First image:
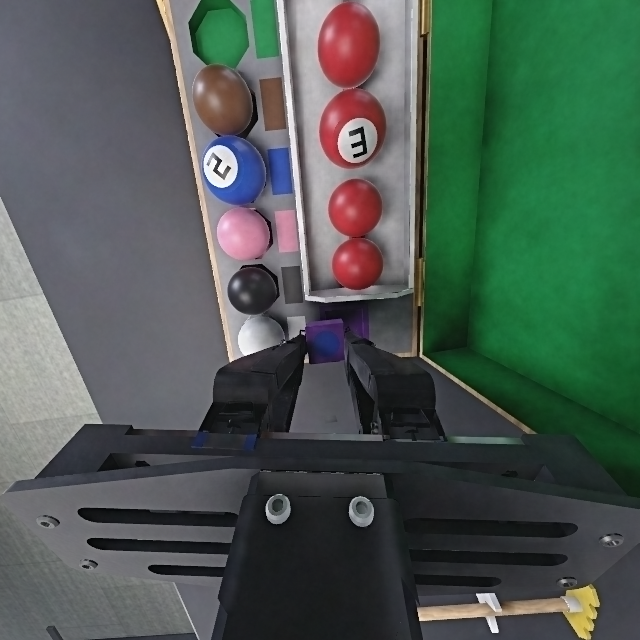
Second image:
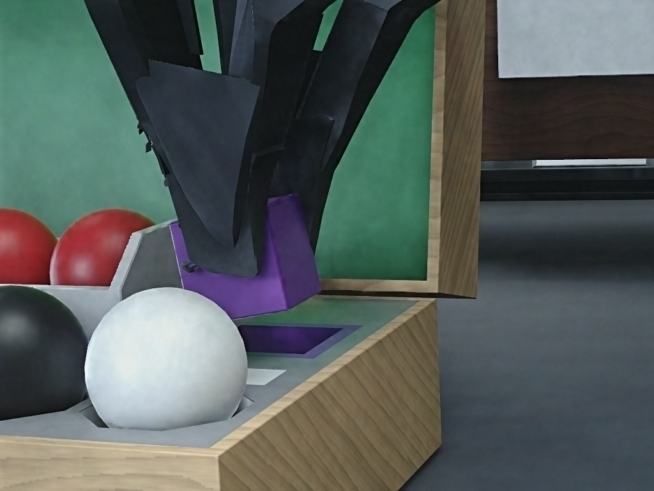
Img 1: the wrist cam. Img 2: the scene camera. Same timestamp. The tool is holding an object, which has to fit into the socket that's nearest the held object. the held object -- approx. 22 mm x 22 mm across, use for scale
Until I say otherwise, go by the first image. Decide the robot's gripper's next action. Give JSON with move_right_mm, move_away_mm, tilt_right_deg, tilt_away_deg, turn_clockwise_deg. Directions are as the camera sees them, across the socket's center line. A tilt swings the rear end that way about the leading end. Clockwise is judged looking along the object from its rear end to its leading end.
{"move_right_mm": 12.3, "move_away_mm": -2.4, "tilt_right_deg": -1, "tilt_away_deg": 10, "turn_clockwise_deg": 3}
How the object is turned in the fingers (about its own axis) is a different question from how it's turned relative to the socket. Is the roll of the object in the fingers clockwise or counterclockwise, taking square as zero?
counterclockwise
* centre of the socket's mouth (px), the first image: [344, 327]
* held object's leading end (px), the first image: [326, 337]
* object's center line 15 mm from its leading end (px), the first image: [326, 341]
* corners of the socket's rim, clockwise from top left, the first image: [324, 310], [363, 308], [364, 344], [326, 346]
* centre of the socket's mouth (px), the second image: [271, 338]
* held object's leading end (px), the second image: [258, 309]
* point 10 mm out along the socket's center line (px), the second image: [269, 294]
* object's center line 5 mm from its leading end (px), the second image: [253, 286]
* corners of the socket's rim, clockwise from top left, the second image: [194, 349], [243, 324], [344, 328], [302, 354]
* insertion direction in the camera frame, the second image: [0.05, 0.99, 0.16]
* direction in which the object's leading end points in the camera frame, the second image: [0.20, 0.98, 0.08]
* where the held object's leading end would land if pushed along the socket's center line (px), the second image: [260, 352]
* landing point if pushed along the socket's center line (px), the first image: [326, 332]
